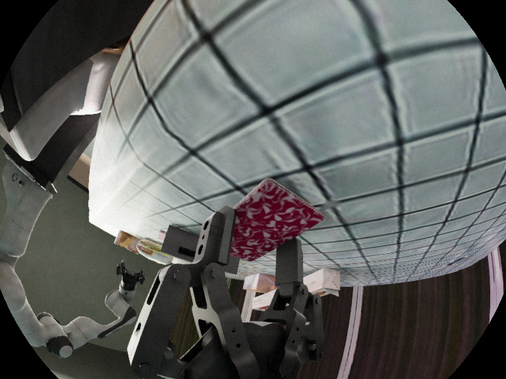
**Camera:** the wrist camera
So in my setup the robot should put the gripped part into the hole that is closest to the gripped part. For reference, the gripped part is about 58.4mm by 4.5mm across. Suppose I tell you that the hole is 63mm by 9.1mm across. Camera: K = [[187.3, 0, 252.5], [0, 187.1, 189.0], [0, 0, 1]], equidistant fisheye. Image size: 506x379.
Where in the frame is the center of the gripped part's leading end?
(225, 251)

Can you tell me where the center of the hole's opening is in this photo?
(200, 256)

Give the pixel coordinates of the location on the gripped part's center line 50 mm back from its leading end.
(261, 227)

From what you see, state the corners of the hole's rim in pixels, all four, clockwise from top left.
(179, 246), (223, 259), (221, 266), (177, 252)

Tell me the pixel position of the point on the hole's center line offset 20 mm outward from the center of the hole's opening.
(204, 255)

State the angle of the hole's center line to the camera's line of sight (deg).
13°

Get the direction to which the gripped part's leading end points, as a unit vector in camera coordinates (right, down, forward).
[-0.63, 0.57, 0.53]

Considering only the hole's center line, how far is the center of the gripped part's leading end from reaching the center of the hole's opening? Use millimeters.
Unclear from nearly end-on: about 76 to 103 mm. A side view would settle it.

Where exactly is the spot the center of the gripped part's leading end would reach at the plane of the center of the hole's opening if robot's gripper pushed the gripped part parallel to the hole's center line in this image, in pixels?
(203, 257)

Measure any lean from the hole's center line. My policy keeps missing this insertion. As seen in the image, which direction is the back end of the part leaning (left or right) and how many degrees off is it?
Right, 13 degrees

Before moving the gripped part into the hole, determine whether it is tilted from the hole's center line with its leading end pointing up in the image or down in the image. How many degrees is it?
down, 16°

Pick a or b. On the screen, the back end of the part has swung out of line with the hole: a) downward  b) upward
b

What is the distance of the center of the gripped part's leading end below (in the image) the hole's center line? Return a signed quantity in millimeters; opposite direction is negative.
1

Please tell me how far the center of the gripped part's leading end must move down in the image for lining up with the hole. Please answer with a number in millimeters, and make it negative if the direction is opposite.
-1
